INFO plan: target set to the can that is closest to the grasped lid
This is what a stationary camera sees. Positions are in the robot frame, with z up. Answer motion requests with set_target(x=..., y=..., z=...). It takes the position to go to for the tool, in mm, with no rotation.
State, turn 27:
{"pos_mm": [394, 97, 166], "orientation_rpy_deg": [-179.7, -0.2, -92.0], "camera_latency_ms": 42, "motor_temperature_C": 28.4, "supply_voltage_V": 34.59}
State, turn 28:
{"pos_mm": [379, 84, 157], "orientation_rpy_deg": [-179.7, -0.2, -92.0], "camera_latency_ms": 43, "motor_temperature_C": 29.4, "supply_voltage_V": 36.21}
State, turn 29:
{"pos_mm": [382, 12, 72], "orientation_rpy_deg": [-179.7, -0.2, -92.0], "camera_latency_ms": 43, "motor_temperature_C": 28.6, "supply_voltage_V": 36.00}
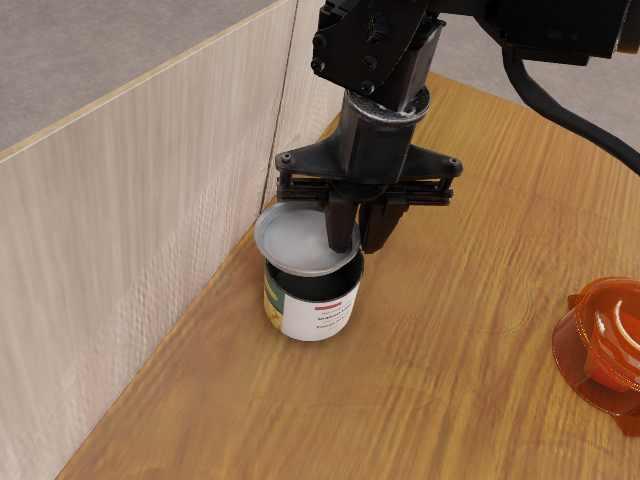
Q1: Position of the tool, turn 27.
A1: [394, 97, 166]

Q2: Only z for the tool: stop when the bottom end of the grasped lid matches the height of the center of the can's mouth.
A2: set_target(x=382, y=12, z=58)

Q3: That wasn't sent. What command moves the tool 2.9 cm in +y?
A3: set_target(x=382, y=41, z=72)

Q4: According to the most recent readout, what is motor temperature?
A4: 28.6 C
